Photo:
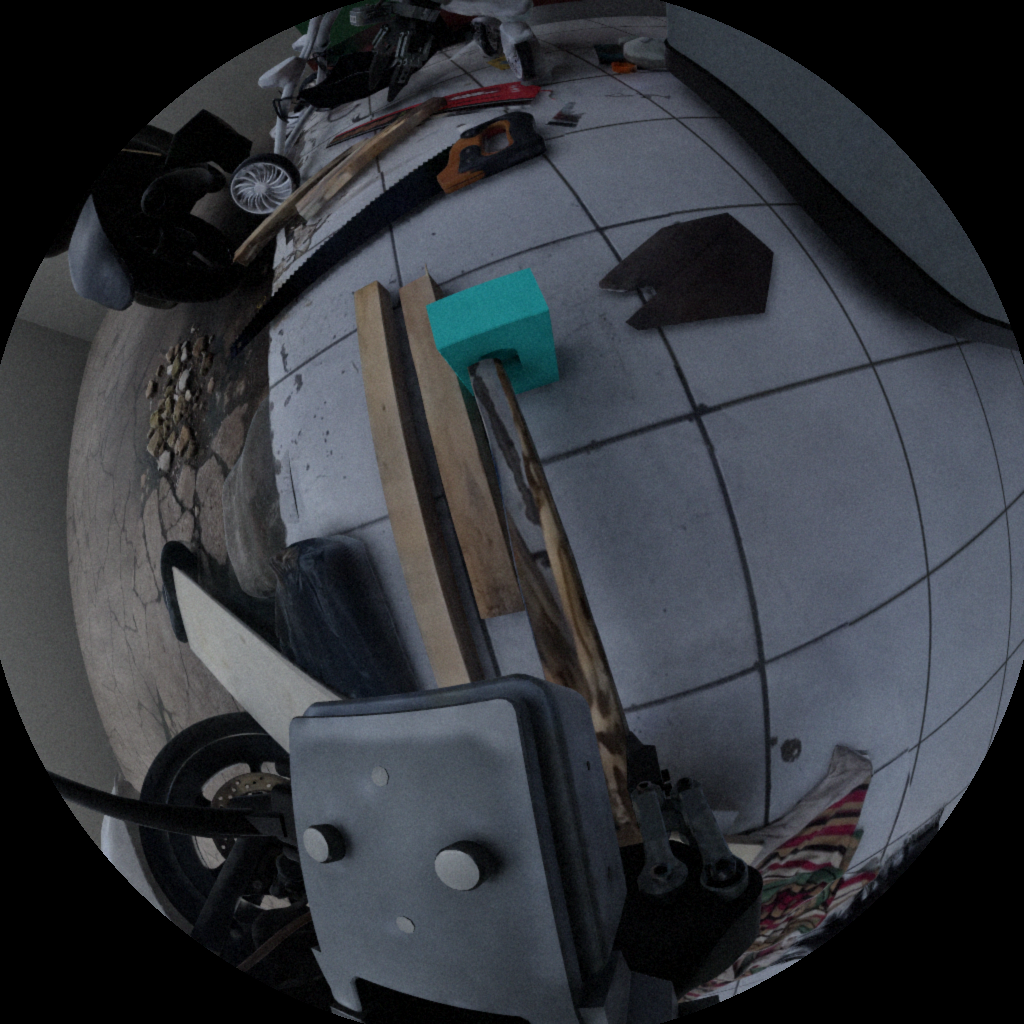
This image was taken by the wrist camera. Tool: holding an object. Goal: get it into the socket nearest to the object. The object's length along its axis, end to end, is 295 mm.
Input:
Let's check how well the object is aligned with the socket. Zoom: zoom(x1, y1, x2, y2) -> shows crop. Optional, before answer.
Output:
zoom(400, 310, 660, 570)
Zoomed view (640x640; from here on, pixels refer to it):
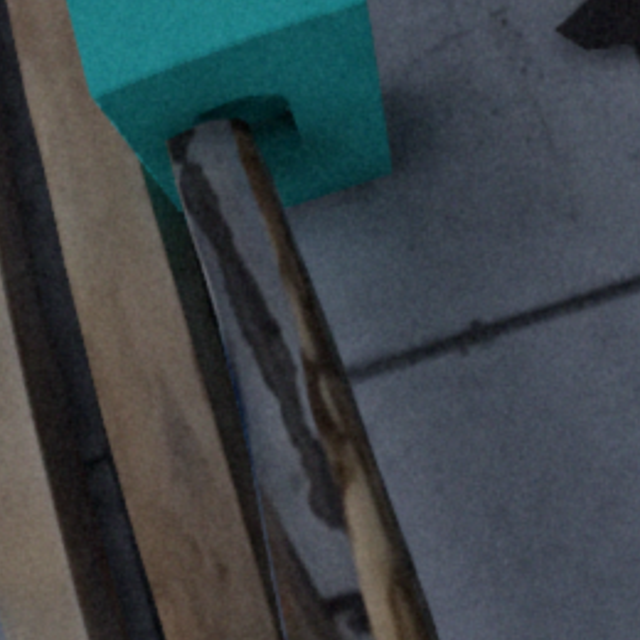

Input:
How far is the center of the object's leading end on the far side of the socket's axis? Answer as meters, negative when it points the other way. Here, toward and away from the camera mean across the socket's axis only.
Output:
0.000

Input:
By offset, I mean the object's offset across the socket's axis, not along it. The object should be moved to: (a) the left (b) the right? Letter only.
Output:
b

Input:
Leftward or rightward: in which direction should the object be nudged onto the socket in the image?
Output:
Rightward

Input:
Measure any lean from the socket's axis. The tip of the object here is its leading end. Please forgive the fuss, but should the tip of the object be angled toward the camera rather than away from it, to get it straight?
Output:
Yes

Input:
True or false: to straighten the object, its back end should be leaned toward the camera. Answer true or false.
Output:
false

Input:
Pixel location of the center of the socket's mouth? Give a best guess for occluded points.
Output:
(249, 133)

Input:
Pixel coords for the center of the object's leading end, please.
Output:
(220, 160)

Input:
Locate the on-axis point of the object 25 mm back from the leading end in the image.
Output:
(244, 236)

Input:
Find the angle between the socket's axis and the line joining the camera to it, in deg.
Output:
61

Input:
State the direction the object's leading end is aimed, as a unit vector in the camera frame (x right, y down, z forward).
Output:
[-0.27, -0.91, 0.31]

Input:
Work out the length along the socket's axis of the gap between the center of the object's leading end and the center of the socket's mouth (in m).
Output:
0.005

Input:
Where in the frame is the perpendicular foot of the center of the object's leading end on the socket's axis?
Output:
(254, 148)

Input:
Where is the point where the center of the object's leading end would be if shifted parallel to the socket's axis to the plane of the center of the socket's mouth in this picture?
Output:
(215, 145)

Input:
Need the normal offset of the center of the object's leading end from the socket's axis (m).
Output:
0.009
